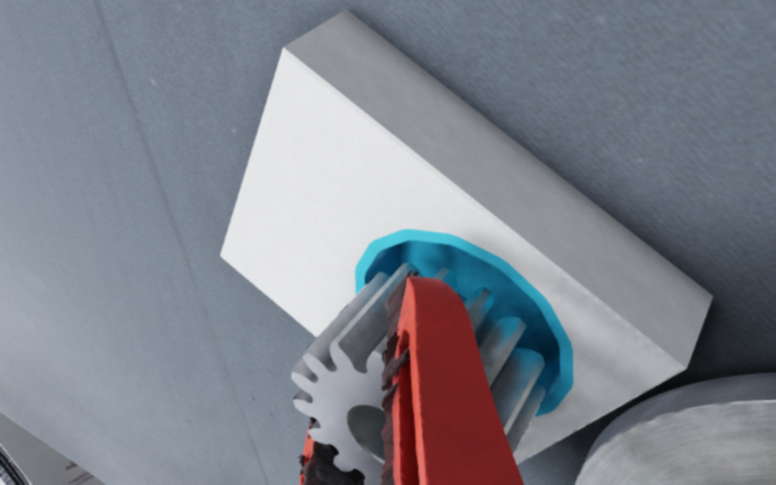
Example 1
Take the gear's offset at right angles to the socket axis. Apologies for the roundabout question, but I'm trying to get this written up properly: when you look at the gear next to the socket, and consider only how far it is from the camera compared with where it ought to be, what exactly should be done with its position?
Move it closer to the camera
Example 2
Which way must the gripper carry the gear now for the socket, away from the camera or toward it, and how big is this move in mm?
Toward the camera, 1.9 mm.
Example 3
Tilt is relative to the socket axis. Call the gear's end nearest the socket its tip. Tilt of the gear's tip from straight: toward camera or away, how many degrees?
Away, 3°
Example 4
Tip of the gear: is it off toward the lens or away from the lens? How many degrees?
Away from the lens, 3°
